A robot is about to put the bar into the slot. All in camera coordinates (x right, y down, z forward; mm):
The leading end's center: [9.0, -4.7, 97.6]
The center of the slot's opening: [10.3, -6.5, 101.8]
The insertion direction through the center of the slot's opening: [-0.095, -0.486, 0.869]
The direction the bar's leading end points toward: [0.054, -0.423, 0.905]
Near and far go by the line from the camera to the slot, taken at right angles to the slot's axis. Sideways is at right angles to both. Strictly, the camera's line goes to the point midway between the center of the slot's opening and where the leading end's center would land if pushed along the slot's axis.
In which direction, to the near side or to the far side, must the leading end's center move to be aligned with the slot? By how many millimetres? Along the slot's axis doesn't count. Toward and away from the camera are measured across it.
far side, 1.1 mm

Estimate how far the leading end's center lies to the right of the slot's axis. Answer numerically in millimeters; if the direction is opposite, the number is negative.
-1.4

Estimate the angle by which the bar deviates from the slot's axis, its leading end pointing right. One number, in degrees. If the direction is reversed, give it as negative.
6

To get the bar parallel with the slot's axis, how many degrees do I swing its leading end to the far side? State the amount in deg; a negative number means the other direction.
-7
